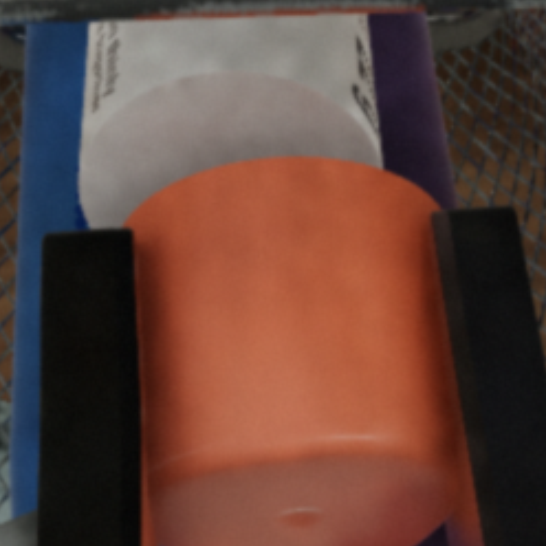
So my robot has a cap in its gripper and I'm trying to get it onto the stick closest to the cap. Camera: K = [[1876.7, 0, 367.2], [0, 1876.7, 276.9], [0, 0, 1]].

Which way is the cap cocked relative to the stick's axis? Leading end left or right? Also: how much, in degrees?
Left, 1°
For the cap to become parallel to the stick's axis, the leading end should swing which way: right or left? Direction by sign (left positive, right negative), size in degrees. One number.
-1
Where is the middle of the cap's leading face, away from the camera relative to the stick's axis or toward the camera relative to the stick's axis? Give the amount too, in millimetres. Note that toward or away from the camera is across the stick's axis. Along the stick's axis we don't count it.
Toward, 0.2 mm
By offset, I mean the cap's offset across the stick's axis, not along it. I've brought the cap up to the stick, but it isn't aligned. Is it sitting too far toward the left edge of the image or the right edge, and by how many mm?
The right edge, 4.2 mm
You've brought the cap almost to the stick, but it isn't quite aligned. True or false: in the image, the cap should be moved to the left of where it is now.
True
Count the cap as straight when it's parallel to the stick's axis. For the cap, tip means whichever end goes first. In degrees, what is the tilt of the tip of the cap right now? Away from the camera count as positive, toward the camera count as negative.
-16°
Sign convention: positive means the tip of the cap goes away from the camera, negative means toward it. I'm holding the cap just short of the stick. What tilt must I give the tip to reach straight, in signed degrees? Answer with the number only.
16
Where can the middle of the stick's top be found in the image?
(232, 191)
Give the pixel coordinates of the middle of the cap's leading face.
(283, 246)
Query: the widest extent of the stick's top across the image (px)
306 px
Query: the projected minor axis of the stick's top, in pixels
227 px
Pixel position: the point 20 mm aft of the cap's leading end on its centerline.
(297, 465)
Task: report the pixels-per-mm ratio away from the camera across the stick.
8.7
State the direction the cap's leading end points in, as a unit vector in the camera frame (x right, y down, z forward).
[-0.08, -0.87, 0.49]
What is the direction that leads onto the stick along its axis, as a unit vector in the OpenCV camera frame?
[-0.06, -0.70, 0.71]
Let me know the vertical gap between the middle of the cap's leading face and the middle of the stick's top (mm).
7.4 mm
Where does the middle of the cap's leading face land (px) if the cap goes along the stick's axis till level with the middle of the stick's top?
(280, 188)
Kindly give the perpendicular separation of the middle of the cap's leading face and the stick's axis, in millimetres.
4.2 mm
